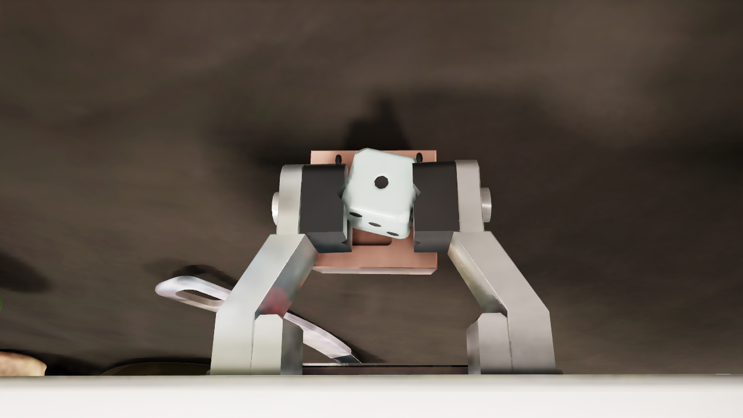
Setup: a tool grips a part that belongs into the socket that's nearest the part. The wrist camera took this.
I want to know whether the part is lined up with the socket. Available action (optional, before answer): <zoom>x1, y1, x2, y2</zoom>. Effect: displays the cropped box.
<zoom>280, 100, 480, 300</zoom>
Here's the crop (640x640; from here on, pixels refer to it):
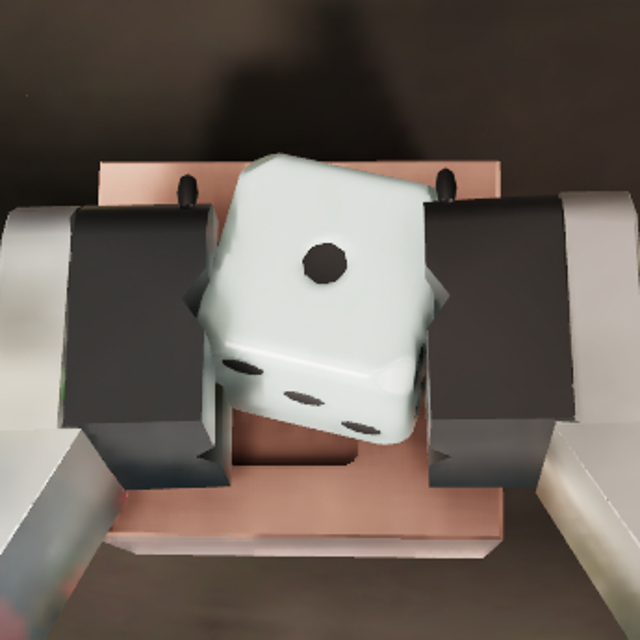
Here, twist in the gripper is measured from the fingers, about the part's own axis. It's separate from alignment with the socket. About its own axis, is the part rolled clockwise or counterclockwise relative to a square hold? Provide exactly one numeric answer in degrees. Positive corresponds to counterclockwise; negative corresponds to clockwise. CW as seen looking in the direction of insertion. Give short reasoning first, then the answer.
Across its leading end, its midline runs from (239, 316) to (432, 360)
Square in the fingers, that would run from (235, 340) to (435, 335)
So it's rolled about 15° clockwise
Final answer: -15
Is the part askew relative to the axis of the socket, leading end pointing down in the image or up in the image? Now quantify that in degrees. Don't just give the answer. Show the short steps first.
Leading end at (335, 338)
10 mm back along its center line: (328, 292)
If it were straight, that would be at (331, 312)
The difference has a component of 20.6 px up in the image
At about 13.4 px/mm, that's 20.6 / 13.4 = 1.5 mm
Its back end leans asin(1.5 / 10) = 9° that way, so its leading end points down in the image
Final answer: 9 deg down
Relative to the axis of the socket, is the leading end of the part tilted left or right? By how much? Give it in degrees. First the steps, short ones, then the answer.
Leading end at (335, 338)
10 mm back along its center line: (328, 292)
If it were straight, that would be at (331, 312)
The difference has a component of 2.1 px left
At about 13.7 px/mm, that's 2.1 / 13.7 = 0.2 mm
Its back end leans asin(0.2 / 10) = 1° that way, so its leading end points right
Final answer: 1 deg right
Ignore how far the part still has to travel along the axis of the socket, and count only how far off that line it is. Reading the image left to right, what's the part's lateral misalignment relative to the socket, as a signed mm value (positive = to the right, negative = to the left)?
+6.5 mm
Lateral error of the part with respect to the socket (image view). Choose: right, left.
Right
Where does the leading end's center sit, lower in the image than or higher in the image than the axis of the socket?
higher
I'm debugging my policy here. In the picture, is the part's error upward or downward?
Upward
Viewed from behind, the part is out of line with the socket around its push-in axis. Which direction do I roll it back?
Counterclockwise
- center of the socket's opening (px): (260, 366)
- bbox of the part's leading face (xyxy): [212, 227, 456, 455]
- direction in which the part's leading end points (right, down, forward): [0.07, 0.33, 0.94]
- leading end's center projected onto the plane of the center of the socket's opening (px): (338, 355)
